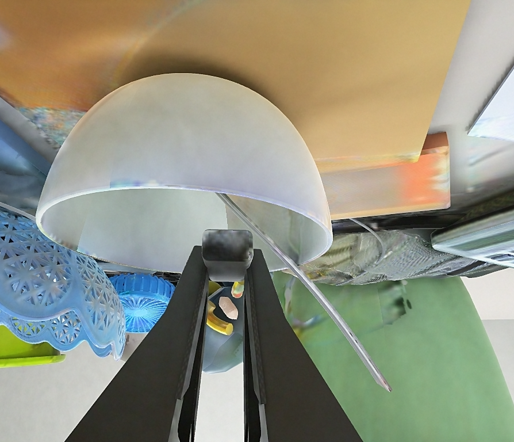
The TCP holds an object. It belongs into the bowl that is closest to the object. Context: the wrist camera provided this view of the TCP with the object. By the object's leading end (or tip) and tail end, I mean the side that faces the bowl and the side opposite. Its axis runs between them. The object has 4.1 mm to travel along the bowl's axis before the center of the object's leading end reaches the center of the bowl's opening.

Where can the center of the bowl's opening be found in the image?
(189, 245)

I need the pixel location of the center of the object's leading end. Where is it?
(227, 246)

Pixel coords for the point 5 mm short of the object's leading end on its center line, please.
(227, 261)

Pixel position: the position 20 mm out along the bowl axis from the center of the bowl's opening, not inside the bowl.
(186, 299)

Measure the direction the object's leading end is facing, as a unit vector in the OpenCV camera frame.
[0.02, -0.96, 0.27]

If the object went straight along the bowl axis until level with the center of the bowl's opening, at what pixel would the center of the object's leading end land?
(227, 235)

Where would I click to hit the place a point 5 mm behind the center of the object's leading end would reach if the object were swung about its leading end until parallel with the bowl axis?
(226, 261)

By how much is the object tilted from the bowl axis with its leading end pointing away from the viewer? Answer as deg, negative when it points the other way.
-4

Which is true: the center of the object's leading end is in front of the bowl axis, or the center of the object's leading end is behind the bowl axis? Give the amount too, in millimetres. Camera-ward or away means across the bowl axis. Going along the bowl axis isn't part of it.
15 mm in front

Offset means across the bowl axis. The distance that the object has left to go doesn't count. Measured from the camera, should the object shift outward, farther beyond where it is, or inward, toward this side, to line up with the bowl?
Outward
